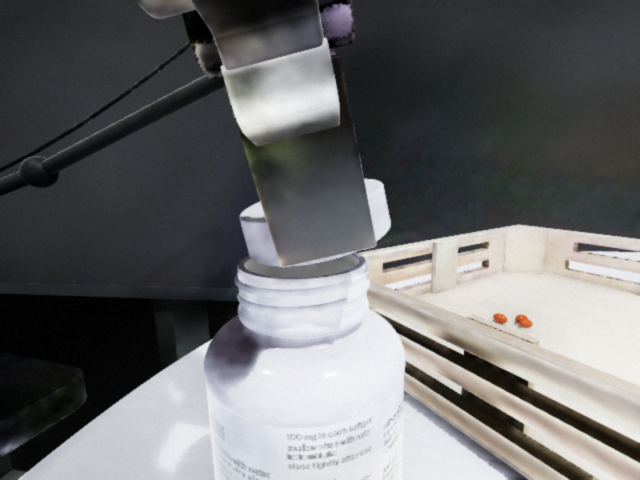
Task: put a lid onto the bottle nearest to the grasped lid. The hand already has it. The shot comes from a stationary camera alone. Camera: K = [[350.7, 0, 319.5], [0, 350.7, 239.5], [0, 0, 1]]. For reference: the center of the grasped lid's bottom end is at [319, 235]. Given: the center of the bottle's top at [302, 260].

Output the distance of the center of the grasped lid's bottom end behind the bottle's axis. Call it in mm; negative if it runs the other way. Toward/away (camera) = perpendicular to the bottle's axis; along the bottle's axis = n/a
+2.9
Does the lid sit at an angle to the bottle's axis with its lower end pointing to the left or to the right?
right
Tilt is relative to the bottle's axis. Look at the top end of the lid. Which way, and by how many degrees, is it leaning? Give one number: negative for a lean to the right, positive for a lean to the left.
+11°
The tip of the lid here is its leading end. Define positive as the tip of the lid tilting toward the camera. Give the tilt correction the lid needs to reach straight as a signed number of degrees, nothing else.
7
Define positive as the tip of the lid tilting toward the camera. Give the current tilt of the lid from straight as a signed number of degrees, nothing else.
-7
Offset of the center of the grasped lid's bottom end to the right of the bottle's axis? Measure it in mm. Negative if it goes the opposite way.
+4.9
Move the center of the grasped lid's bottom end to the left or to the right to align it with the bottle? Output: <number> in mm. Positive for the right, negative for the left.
-4.9
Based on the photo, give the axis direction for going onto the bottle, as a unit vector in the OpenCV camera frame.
[0.02, 0.98, 0.20]
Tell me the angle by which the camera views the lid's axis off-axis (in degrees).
73 deg
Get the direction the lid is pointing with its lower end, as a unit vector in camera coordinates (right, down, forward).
[0.22, 0.93, 0.31]
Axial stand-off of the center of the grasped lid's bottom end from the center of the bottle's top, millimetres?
6.1 mm
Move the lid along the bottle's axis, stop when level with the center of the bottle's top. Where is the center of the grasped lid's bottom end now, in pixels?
[319, 257]
